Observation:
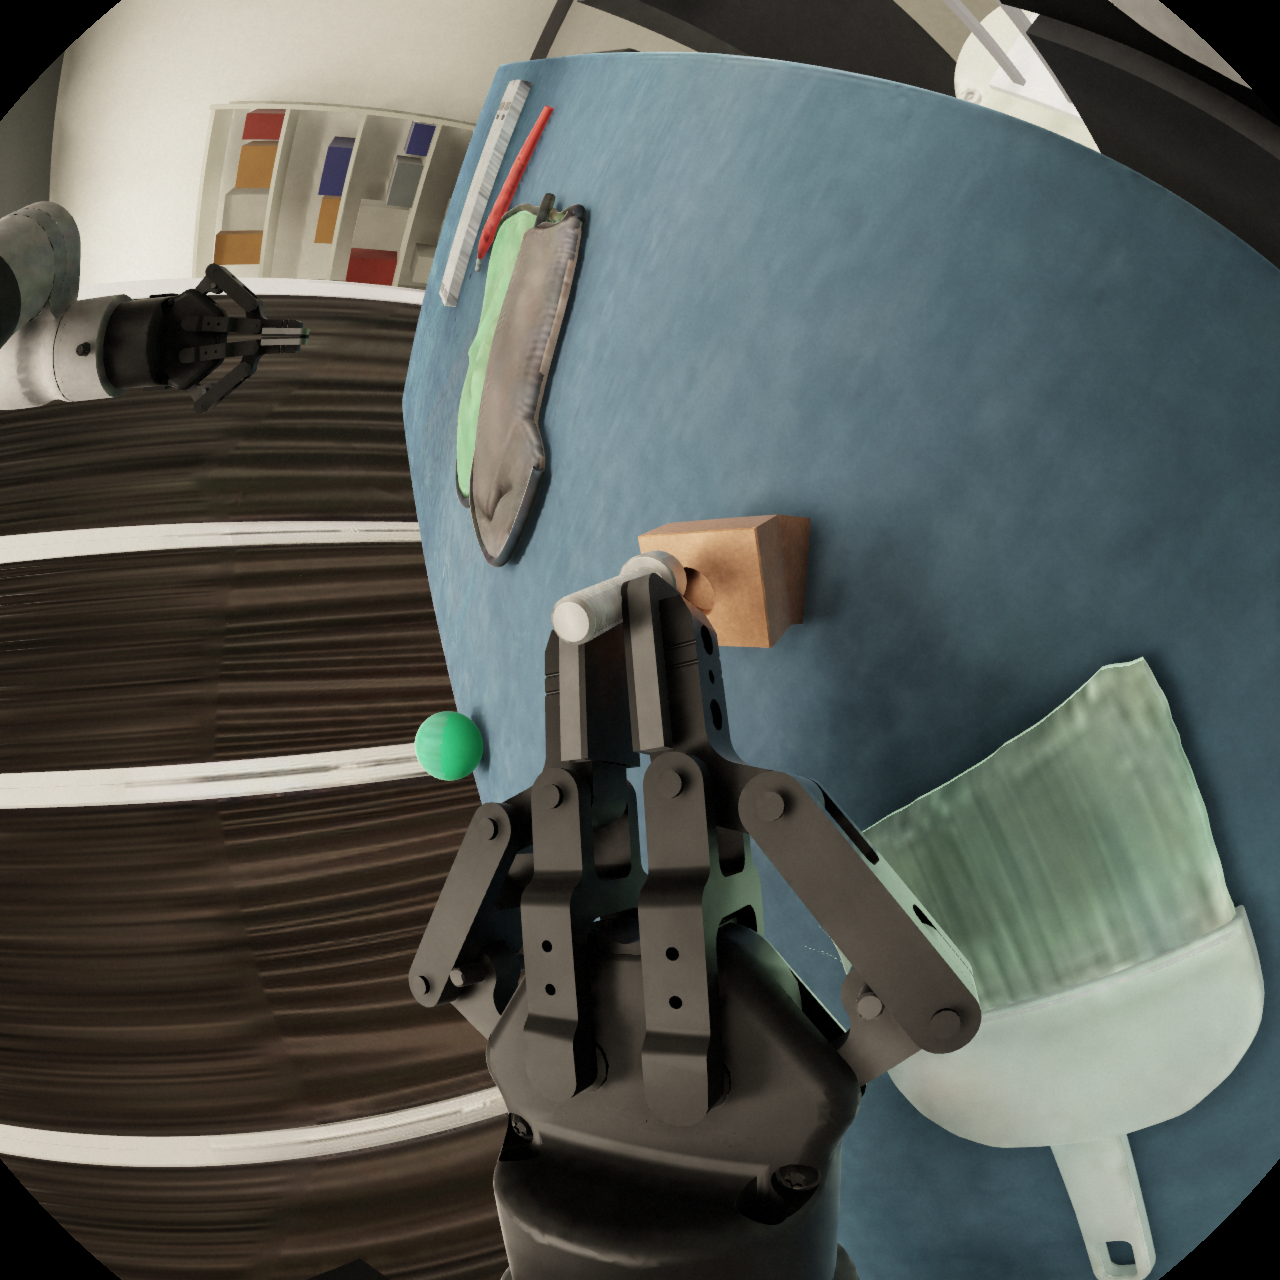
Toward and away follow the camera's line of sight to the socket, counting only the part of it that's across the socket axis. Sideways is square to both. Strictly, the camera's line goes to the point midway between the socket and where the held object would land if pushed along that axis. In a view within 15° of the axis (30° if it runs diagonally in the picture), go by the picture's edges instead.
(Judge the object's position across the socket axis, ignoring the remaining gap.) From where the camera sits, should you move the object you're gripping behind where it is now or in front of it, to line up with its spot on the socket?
Behind

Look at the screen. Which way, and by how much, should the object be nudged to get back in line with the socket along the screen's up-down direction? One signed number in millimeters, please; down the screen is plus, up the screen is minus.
+8 mm

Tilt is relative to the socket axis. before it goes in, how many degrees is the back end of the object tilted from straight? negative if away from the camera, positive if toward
+13°

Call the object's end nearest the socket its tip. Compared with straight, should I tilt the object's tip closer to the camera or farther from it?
Closer to the camera.
